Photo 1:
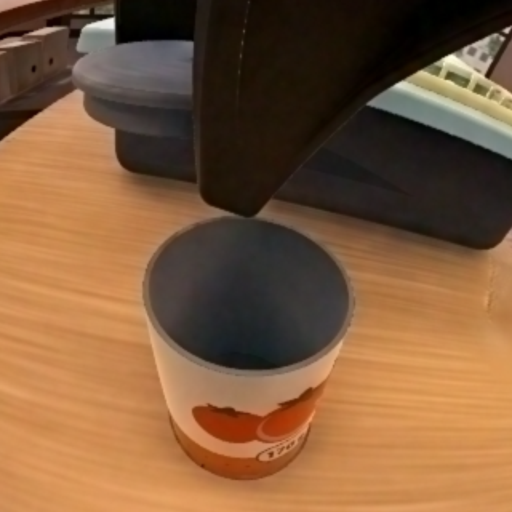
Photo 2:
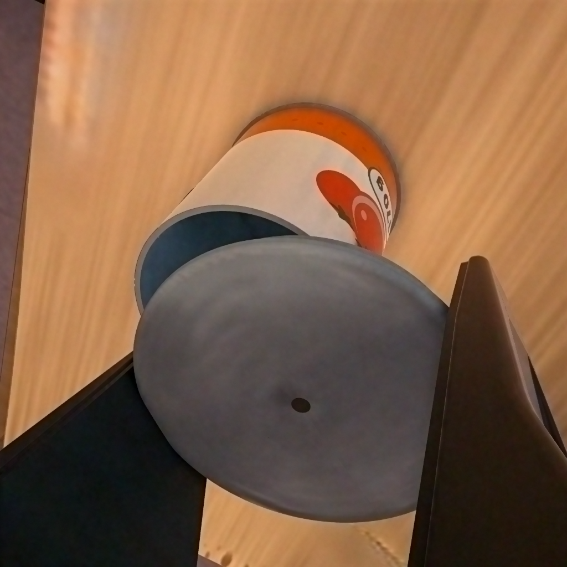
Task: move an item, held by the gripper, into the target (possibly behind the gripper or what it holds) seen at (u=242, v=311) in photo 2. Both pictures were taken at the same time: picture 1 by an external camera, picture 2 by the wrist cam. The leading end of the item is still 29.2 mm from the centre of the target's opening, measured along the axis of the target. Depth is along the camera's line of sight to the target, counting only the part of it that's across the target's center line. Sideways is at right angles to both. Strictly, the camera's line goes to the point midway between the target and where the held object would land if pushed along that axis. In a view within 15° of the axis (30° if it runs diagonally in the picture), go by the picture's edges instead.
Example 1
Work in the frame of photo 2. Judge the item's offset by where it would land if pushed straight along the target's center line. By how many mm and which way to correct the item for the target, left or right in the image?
13.9 mm left

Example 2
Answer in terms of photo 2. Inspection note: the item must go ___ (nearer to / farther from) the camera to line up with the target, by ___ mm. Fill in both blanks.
Farther from, 20.4 mm

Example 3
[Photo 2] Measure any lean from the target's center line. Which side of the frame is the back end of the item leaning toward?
Right

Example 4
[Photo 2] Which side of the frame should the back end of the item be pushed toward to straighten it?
Left

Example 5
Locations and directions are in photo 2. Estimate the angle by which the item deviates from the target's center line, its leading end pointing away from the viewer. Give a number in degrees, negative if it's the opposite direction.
0

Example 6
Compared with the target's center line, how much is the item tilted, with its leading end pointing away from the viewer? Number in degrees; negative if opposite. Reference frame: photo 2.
0
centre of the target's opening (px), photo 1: (250, 280)
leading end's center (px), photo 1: (189, 97)
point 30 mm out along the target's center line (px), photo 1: (278, 141)
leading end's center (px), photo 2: (312, 368)
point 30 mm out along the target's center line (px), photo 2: (180, 420)
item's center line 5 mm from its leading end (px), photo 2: (305, 393)
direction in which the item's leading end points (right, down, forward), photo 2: [0.24, -0.54, 0.81]
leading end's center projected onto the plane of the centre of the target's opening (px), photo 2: (352, 261)
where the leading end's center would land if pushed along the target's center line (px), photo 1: (178, 222)

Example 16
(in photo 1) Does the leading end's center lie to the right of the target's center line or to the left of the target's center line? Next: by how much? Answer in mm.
left, 16.7 mm
